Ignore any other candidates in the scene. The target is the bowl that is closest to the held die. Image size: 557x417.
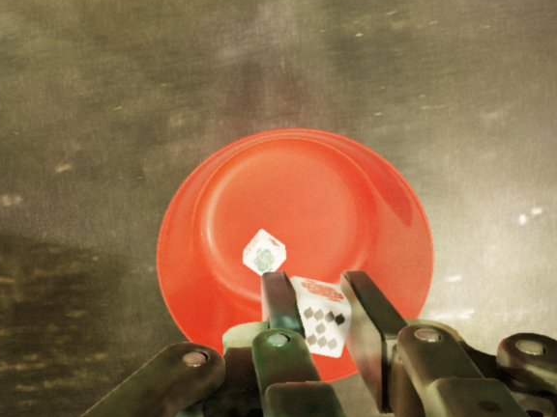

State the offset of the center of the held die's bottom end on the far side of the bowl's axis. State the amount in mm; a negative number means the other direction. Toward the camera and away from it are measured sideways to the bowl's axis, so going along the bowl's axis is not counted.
-17.3

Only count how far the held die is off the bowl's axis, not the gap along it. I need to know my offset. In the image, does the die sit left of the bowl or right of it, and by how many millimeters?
Right of it, 4.8 mm

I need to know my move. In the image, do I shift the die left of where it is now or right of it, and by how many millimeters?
Left of it, 4.8 mm

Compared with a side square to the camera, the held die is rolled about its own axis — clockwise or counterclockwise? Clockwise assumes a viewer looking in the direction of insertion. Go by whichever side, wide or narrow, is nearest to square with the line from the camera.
clockwise

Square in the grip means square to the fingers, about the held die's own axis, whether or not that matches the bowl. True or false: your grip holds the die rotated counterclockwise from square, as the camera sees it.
False

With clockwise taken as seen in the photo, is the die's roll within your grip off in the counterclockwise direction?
No
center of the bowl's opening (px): (290, 263)
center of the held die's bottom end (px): (309, 303)
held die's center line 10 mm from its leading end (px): (315, 318)
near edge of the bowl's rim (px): (272, 131)
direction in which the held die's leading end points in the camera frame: [0.01, -0.19, 0.98]
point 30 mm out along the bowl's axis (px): (293, 294)
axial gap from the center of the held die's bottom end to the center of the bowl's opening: 71.8 mm
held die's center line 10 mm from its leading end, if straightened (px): (312, 319)
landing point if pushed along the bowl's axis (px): (296, 224)
